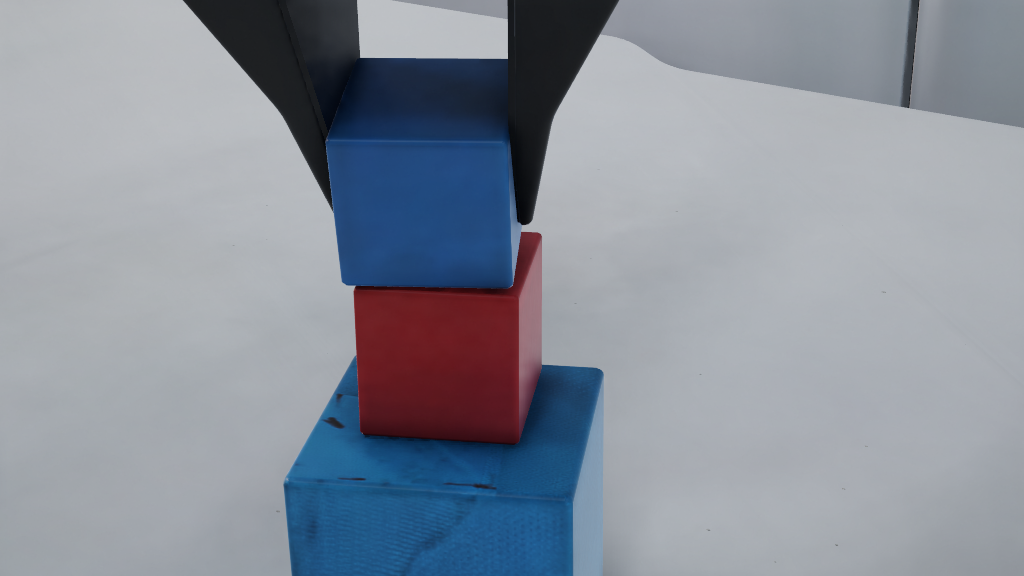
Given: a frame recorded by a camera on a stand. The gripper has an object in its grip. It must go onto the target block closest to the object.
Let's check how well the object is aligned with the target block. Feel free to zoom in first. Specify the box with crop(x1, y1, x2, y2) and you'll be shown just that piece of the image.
crop(240, 30, 620, 410)
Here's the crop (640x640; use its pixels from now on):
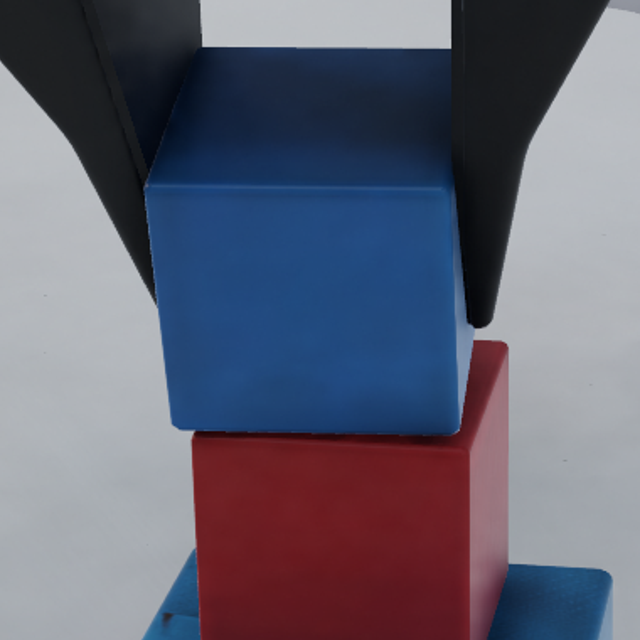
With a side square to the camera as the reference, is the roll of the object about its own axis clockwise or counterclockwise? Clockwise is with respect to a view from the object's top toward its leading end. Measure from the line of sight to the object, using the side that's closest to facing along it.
Clockwise
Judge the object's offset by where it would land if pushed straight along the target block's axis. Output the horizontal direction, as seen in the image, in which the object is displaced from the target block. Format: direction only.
left
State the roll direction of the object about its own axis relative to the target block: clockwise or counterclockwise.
Counterclockwise
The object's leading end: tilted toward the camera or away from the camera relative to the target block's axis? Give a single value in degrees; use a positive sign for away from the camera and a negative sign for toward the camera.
12
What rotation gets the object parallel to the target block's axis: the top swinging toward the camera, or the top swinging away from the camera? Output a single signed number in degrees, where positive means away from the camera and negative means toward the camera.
12
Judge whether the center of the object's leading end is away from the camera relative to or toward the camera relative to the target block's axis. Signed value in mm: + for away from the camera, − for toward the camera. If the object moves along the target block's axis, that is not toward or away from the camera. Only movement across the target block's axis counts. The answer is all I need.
0.6
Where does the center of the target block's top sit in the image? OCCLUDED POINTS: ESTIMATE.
(355, 385)
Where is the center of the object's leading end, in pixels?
(332, 355)
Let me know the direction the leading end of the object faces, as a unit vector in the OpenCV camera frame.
[0.04, 0.81, 0.58]
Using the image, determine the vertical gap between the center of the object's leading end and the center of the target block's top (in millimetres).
3.1 mm
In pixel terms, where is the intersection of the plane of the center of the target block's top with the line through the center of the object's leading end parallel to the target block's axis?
(333, 383)
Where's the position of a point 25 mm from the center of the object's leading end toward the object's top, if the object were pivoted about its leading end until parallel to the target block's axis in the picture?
(324, 126)
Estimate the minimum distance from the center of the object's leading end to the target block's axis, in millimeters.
2.4 mm
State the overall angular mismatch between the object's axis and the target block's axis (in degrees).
12°
